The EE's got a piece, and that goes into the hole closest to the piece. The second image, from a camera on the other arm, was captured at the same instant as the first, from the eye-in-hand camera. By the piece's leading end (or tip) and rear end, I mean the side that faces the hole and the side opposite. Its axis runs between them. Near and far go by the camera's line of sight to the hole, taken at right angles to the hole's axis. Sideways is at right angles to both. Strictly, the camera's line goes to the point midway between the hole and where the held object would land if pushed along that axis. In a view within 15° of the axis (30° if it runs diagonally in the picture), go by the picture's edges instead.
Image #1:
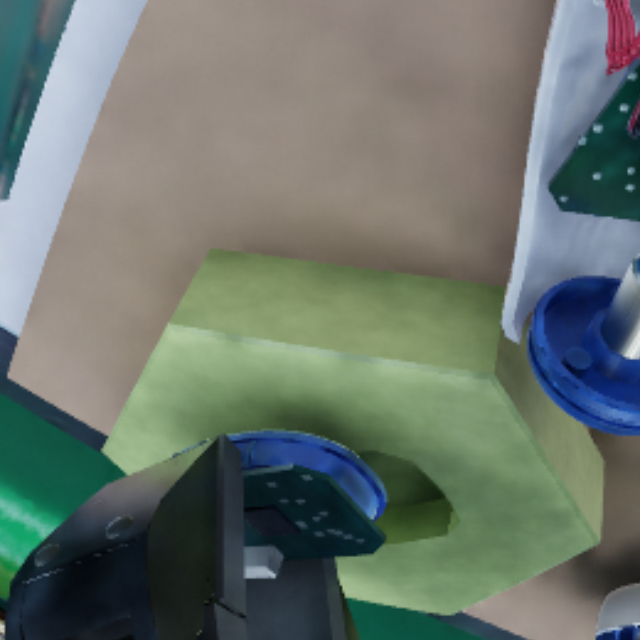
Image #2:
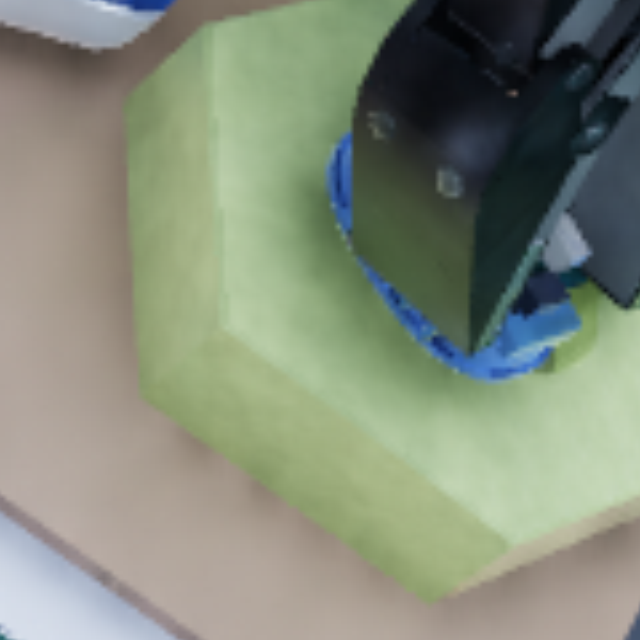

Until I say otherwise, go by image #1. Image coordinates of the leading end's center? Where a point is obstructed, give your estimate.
(273, 477)

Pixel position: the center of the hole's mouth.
(335, 505)

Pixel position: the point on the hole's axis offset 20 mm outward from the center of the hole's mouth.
(311, 586)

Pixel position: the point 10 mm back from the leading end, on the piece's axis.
(258, 518)

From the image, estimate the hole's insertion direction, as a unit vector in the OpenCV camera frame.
[0.25, -0.63, 0.74]

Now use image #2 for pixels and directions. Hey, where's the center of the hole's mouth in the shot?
(486, 238)

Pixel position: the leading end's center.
(434, 259)

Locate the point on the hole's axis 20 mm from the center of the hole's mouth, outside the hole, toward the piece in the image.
(571, 175)

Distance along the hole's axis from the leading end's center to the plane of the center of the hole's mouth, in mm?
4.8 mm

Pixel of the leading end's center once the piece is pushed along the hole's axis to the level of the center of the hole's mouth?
(414, 274)

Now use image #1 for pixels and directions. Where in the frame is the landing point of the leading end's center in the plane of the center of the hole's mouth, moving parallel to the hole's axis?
(280, 458)

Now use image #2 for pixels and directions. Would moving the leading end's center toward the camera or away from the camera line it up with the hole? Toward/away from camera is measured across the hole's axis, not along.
away

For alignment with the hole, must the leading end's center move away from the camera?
yes

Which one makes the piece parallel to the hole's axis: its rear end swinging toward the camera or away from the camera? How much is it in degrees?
0.5 degrees away

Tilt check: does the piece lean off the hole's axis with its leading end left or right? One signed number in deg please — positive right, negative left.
0.6

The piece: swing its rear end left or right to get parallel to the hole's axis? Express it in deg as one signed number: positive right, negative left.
0.6
